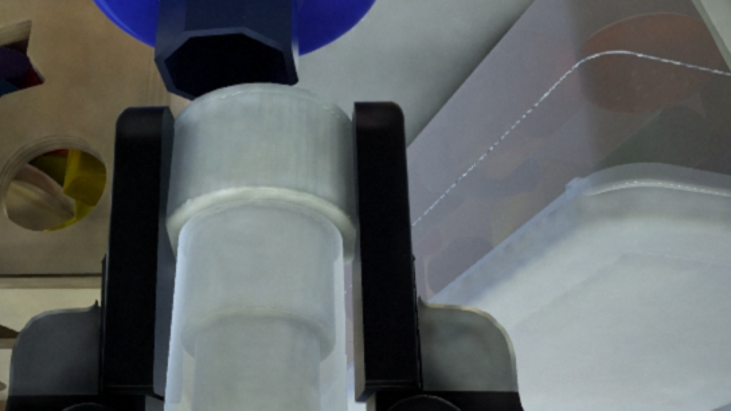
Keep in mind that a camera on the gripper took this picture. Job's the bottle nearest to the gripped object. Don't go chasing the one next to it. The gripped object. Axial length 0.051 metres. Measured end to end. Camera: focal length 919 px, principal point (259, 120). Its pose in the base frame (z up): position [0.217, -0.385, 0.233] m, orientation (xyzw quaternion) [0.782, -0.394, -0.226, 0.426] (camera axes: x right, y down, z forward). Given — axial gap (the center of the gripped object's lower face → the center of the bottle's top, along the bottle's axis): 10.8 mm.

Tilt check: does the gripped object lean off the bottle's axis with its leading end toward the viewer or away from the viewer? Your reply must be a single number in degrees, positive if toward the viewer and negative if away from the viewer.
-6
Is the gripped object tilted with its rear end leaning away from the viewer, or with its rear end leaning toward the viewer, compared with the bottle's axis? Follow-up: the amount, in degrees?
toward, 6 degrees
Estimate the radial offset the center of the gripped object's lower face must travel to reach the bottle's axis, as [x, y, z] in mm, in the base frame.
[-0.8, 6.3, 0.0]
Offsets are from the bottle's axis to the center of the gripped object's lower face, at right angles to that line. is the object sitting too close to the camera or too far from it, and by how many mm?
too far from the camera, 2.9 mm
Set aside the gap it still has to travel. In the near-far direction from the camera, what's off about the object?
It's too far from the camera.
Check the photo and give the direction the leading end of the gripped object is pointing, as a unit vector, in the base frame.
[-0.08, -0.07, -0.99]
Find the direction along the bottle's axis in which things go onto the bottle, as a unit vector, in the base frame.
[0.00, 0.00, -1.00]
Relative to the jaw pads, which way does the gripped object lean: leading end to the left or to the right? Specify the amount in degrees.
0 degrees
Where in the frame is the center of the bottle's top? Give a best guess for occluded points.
(227, 70)
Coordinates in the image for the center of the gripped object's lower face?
(263, 143)
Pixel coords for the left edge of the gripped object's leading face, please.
(168, 139)
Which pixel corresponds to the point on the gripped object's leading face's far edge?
(260, 196)
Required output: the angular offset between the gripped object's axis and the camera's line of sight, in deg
53 degrees
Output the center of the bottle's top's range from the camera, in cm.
13.9 cm
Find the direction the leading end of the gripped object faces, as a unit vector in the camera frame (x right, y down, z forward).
[0.02, -0.78, 0.62]
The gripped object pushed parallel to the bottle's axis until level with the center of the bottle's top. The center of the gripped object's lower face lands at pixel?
(264, 83)
